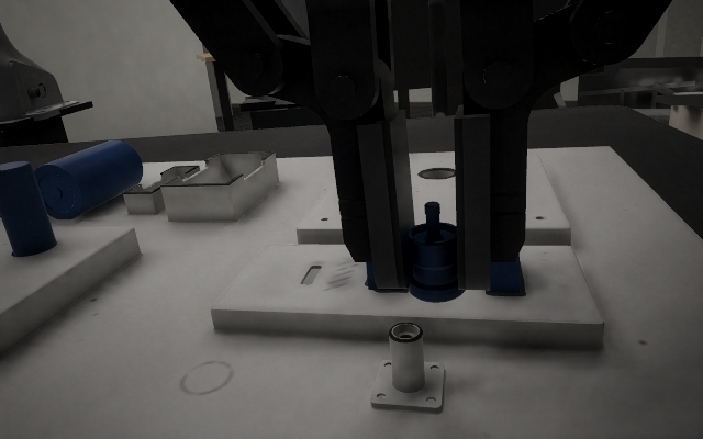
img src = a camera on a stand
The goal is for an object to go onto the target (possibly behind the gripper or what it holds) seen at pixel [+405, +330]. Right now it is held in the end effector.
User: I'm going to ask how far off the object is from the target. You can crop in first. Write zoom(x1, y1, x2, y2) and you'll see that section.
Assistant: zoom(320, 170, 540, 390)
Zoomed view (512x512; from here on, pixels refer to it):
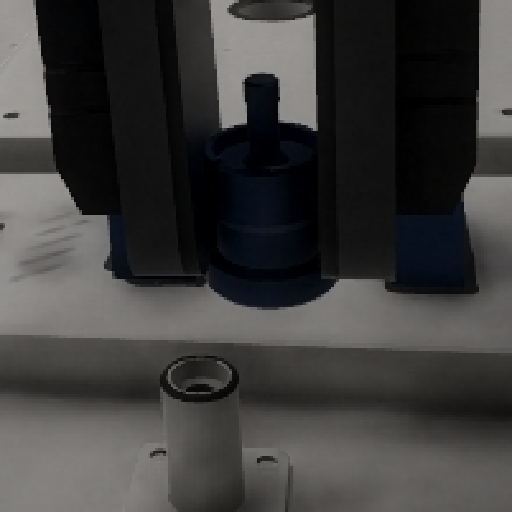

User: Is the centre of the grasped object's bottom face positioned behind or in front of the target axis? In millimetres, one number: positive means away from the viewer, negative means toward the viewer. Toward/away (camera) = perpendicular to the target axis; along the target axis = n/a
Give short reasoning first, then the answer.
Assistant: Lower end at (272, 275), target at (199, 375)
Gap along the axis ≈ 11.2 mm
Pushed straight on, it lands at (275, 369)
Its miss has a component of 4.4 px away from the viewer
Scale that way ≈ 5.35 px/mm
Offset = 4.4 / 5.35 = 0.8 mm
Answer: +0.8

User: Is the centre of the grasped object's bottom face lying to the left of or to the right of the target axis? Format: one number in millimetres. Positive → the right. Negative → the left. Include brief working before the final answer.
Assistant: Lower end at (272, 275), target at (199, 375)
Gap along the axis ≈ 11.2 mm
Pushed straight on, it lands at (275, 369)
Its miss has a component of 76.5 px to the right
Scale that way ≈ 9.49 px/mm
Offset = 76.5 / 9.49 = 8.1 mm
Answer: +8.1
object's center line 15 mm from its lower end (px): (264, 141)
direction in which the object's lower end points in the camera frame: [0.11, 0.92, 0.37]
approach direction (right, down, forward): [0.09, 0.93, 0.36]
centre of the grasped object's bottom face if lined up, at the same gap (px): (193, 282)
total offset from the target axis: 8.1 mm
